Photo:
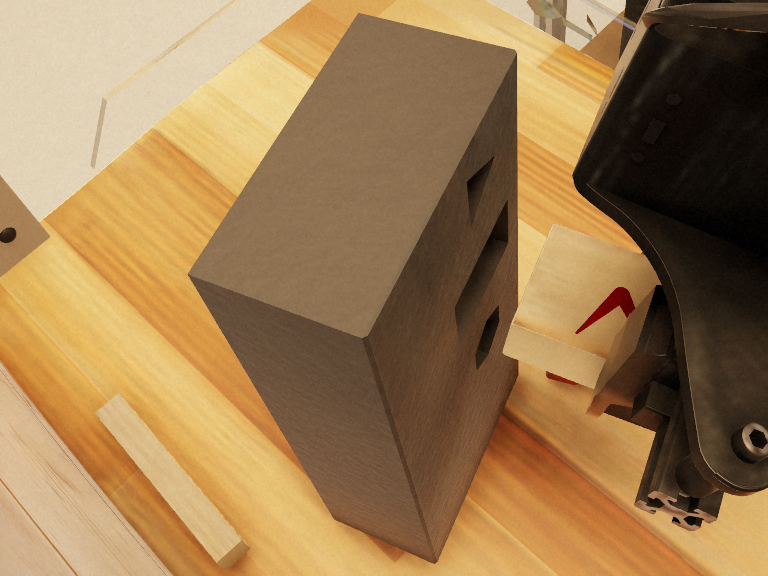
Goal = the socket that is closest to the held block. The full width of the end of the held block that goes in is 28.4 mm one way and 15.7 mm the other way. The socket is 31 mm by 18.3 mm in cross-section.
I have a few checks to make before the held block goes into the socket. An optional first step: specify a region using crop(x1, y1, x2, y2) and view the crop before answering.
crop(400, 90, 680, 370)
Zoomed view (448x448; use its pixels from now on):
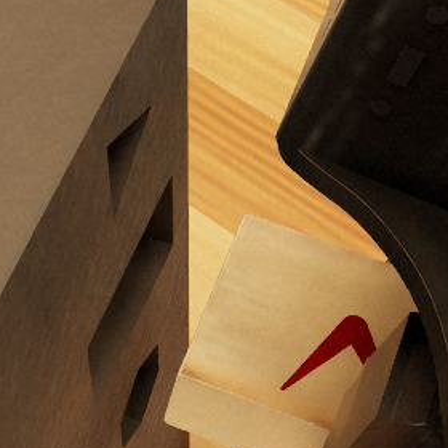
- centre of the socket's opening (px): [133, 293]
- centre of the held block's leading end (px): [202, 316]
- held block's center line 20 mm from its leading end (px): [338, 367]
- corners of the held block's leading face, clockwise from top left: [242, 210], [226, 268], [161, 422], [174, 371]
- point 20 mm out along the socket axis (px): [266, 336]
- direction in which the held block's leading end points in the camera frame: [-0.91, -0.35, 0.21]
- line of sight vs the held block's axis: 87 degrees
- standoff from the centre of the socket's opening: 10.5 mm
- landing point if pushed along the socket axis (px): [132, 294]
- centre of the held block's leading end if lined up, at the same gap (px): [202, 315]
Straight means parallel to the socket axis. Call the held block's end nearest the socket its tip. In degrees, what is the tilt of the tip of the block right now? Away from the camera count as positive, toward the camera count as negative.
-7°
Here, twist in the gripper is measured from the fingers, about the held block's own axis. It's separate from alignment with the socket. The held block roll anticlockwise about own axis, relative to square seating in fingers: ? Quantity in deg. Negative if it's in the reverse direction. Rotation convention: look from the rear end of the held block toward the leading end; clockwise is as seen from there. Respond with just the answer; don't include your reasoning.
-2
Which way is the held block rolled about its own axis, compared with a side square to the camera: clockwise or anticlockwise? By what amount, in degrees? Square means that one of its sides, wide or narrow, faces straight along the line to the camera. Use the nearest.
clockwise, 31 degrees
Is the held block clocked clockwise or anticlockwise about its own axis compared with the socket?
clockwise
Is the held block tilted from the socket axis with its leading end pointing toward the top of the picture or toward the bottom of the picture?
up
